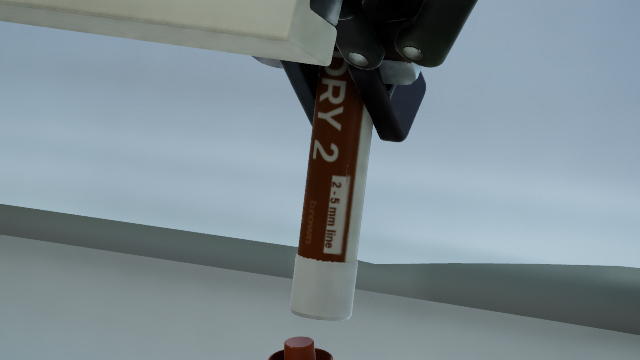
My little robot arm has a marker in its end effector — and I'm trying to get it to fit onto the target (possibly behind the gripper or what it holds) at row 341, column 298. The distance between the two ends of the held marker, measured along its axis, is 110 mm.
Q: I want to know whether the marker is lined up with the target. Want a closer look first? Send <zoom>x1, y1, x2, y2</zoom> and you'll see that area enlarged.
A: <zoom>250, 190, 410, 350</zoom>
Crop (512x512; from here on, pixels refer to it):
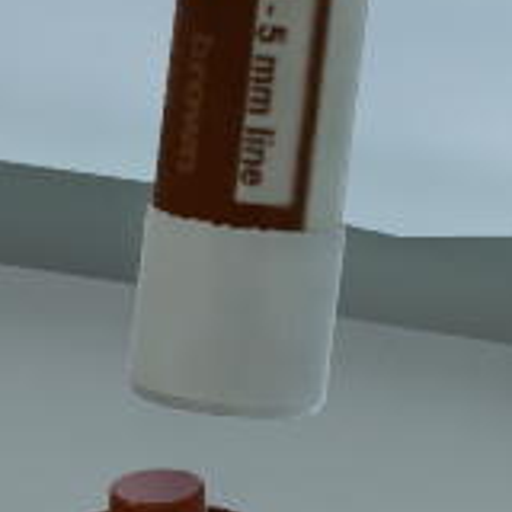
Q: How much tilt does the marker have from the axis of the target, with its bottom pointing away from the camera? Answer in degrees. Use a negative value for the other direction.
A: -12
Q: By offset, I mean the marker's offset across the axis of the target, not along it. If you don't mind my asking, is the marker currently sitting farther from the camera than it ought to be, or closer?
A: farther
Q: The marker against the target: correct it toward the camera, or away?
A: toward the camera
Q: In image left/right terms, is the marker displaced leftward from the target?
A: No
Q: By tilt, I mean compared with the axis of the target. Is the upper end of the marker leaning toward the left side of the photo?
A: No
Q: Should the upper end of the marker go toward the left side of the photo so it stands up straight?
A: Yes
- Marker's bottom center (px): [224, 399]
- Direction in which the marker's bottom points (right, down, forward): [-0.11, 0.99, 0.12]
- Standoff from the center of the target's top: 4.7 mm
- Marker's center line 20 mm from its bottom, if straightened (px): [213, 188]
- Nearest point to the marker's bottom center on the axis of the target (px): [153, 436]
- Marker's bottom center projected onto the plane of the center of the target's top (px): [227, 448]
